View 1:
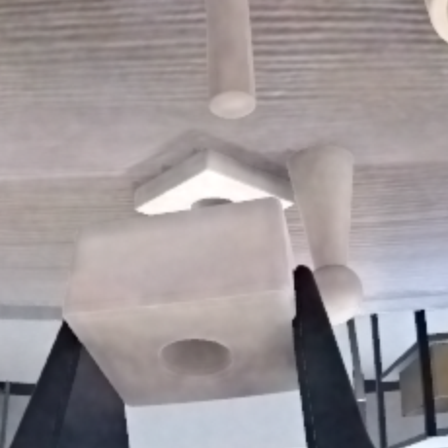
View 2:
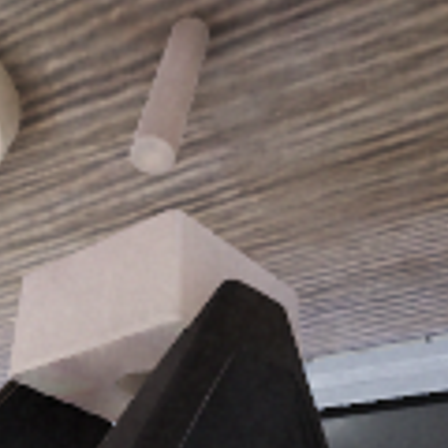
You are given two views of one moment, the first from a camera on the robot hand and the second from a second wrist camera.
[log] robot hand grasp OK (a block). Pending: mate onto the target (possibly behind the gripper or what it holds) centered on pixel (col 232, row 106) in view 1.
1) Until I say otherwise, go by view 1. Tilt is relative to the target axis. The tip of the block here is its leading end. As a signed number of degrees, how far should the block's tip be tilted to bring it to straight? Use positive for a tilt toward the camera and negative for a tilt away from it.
+18°
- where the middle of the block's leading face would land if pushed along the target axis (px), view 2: [190, 158]
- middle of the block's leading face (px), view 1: [197, 270]
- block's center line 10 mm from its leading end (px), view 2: [157, 348]
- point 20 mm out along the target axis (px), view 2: [129, 227]

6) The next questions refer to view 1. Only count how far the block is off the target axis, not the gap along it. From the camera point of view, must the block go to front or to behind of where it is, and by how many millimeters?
To behind, 2.9 mm
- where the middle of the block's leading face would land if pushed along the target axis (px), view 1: [196, 98]
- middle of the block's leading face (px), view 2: [159, 285]
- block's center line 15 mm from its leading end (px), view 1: [195, 354]
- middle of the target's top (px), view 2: [152, 156]
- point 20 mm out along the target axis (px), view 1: [236, 207]

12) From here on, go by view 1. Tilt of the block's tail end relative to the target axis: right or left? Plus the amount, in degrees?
0°
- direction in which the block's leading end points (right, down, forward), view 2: [0.06, -0.81, 0.59]

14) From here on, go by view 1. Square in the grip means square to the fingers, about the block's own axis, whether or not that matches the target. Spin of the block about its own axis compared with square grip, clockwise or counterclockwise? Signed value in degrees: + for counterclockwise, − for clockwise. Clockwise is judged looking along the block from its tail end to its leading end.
0
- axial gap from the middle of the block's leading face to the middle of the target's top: 32.1 mm

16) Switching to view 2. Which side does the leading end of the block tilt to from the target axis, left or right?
left

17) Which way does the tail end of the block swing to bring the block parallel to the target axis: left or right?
left

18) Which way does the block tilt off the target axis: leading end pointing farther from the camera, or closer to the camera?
closer

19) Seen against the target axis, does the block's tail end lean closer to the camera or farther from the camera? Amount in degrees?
farther, 14°
